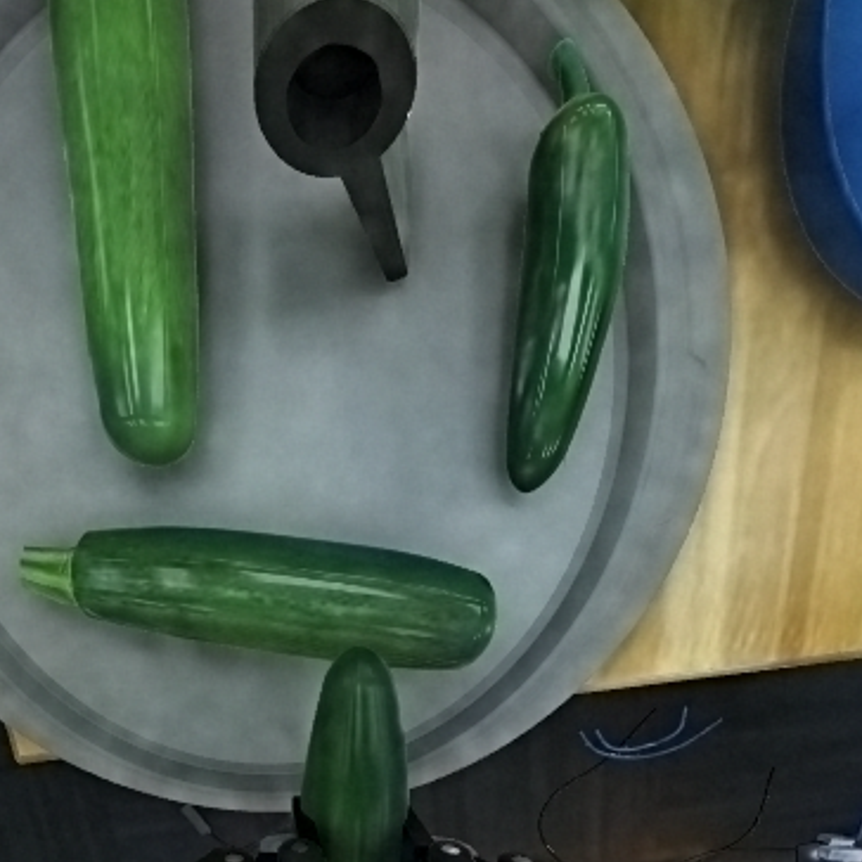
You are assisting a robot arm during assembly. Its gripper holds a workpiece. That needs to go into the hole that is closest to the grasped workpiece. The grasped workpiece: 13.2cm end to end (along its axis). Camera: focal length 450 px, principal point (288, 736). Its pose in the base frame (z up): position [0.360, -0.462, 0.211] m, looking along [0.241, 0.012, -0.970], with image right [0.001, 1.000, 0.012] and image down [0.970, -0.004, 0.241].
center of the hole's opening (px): (333, 102)
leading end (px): (360, 645)
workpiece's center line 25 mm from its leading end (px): (357, 721)
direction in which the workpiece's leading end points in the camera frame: [-0.01, -0.97, -0.25]
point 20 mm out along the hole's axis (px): (332, 202)
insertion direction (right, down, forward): [0.00, -0.97, -0.24]
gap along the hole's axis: 134 mm
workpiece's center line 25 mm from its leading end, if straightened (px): (357, 721)
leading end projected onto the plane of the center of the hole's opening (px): (379, 104)

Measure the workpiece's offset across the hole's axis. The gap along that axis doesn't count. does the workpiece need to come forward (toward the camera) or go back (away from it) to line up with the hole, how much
forward, 2 mm

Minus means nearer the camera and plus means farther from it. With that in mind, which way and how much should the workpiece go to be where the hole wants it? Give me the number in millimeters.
-2 mm

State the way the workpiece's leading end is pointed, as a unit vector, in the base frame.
[-1.00, 0.00, 0.01]

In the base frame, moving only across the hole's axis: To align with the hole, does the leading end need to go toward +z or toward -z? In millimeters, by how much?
0 mm

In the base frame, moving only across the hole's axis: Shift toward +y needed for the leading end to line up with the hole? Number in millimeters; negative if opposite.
-12

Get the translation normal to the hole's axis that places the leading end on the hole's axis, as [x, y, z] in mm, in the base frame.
[0.0, -11.6, 0.3]

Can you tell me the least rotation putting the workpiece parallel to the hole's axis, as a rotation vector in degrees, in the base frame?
[0, 0, 0]
